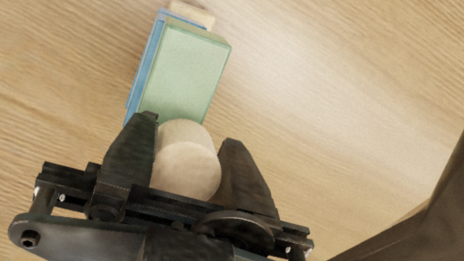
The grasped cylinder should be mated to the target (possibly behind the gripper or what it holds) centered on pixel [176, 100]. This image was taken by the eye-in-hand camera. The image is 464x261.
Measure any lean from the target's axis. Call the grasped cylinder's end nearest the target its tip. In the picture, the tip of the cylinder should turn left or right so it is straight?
right

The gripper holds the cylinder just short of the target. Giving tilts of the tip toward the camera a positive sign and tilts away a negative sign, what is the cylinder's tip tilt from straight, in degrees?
-3°

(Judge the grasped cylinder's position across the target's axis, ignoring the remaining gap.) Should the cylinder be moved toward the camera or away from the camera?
toward the camera
